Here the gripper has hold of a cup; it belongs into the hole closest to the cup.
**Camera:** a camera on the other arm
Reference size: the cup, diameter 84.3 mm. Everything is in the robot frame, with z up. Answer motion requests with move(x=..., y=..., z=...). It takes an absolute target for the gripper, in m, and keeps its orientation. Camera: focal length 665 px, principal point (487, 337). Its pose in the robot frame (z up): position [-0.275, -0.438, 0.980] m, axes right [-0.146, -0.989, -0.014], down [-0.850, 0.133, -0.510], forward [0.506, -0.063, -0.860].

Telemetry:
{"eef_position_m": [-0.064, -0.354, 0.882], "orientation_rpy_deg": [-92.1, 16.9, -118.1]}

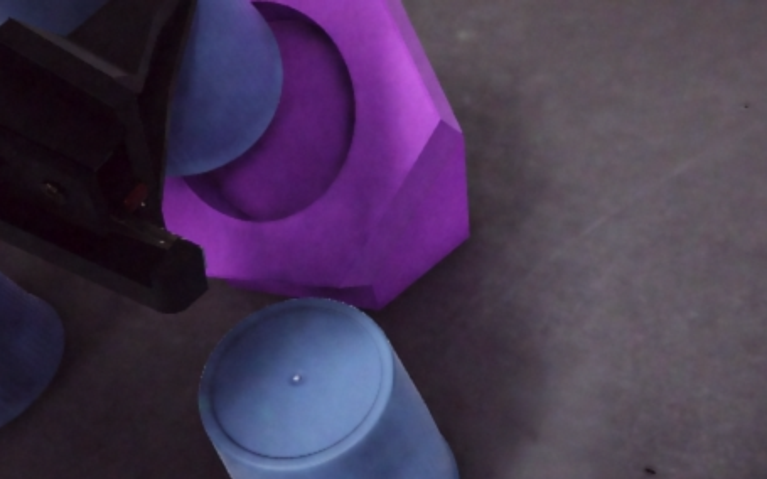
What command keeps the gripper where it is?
move(x=-0.064, y=-0.354, z=0.882)
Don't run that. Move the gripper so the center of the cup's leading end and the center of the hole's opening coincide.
move(x=-0.070, y=-0.381, z=0.864)
